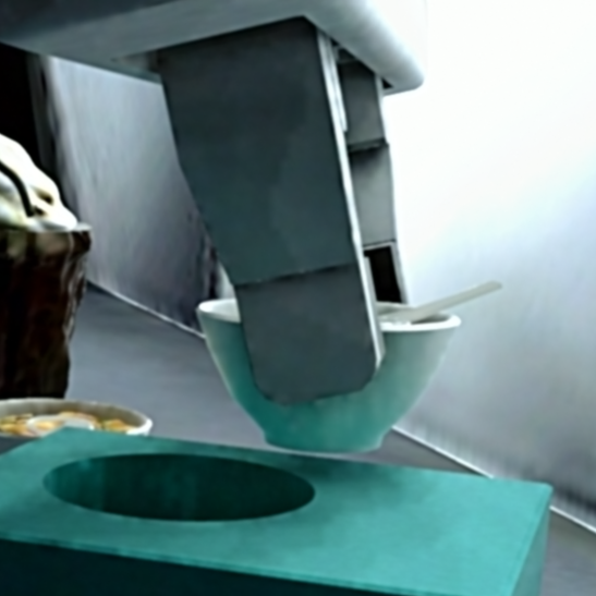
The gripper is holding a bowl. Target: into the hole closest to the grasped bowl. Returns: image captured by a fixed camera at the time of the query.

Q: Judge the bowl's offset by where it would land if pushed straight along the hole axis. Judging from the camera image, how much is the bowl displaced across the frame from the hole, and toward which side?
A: 22.5 mm toward the right
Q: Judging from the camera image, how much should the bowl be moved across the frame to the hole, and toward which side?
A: 22.5 mm toward the left
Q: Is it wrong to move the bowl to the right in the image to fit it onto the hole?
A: Yes
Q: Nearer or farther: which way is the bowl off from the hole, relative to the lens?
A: Farther
